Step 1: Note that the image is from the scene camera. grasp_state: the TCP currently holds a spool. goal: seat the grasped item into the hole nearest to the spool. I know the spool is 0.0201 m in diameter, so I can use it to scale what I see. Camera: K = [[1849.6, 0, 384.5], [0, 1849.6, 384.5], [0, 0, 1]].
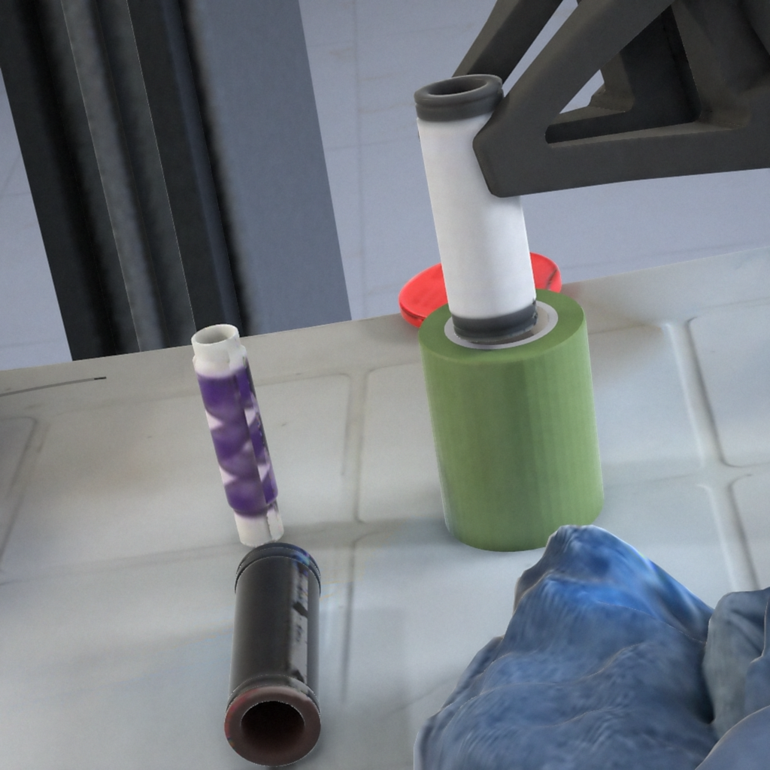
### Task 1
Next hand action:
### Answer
Swing the spool's top 5° towards the camera, pivoting on its bottom. Move the spool 1 mm right and 5 mm away from the camera. Then push it straight in.
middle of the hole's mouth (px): (500, 322)
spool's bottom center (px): (496, 325)
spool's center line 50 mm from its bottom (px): (462, 116)
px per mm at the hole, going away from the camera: 1.8
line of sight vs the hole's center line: 64°
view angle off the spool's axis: 70°
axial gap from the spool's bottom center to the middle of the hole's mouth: 2 mm
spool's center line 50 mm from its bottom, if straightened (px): (470, 121)
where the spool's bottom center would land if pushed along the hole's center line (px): (497, 333)
